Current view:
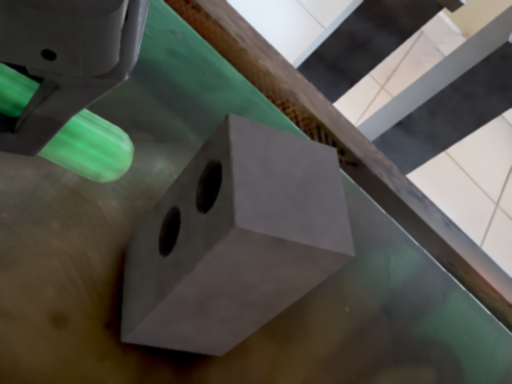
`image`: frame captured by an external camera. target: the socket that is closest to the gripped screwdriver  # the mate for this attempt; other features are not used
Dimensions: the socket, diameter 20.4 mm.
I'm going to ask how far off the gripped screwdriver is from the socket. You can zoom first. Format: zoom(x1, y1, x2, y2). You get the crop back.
zoom(0, 10, 300, 310)
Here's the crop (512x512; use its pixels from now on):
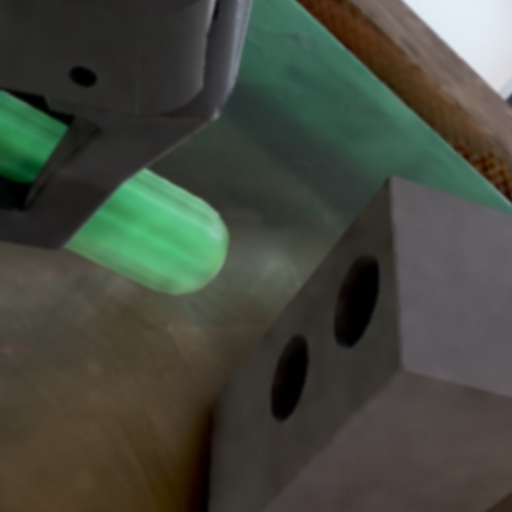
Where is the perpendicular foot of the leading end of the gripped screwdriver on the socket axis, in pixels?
(216, 262)
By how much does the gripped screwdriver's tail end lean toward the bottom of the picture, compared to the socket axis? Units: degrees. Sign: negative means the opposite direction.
-11
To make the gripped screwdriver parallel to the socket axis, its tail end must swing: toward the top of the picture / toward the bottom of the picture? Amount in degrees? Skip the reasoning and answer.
Down, 11 degrees
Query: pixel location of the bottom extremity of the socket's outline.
(342, 349)
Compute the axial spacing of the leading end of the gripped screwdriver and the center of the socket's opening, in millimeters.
30.5 mm
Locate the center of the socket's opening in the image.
(355, 300)
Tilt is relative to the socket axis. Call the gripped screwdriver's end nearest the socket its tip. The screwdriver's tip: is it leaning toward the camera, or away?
away
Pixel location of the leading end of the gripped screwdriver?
(214, 263)
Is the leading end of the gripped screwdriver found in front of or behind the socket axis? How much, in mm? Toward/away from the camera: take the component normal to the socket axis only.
Behind, 0.8 mm
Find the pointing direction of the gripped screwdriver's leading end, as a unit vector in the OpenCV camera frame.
[0.70, 0.39, 0.60]
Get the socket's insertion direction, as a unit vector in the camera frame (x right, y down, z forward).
[0.86, 0.24, 0.45]
